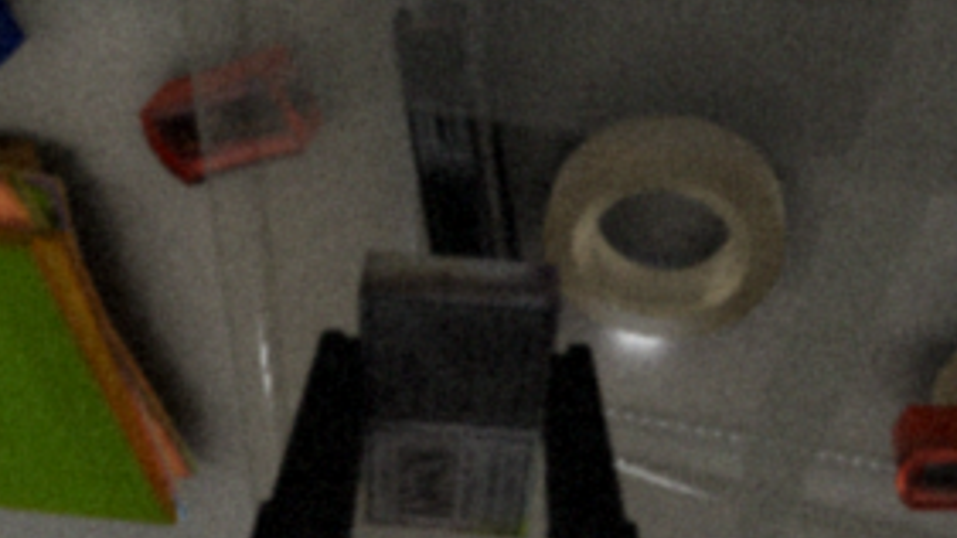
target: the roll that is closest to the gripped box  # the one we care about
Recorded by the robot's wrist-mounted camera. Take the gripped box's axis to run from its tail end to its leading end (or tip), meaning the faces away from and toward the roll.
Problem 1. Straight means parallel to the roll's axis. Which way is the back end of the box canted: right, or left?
It's canted right.
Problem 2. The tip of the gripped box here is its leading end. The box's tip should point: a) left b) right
b
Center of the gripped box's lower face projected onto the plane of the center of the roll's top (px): (507, 213)
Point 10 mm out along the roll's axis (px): (655, 284)
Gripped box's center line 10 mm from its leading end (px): (450, 426)
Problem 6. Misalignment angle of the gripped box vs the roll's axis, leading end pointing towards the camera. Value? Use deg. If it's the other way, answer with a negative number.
-4.2
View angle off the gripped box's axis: 42.7 degrees
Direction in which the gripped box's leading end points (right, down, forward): [0.07, -0.64, 0.77]
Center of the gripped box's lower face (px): (454, 383)
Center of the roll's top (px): (659, 252)
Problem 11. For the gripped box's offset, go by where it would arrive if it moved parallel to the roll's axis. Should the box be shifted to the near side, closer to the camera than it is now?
No
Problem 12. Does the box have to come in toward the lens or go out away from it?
out
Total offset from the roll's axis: 31 mm
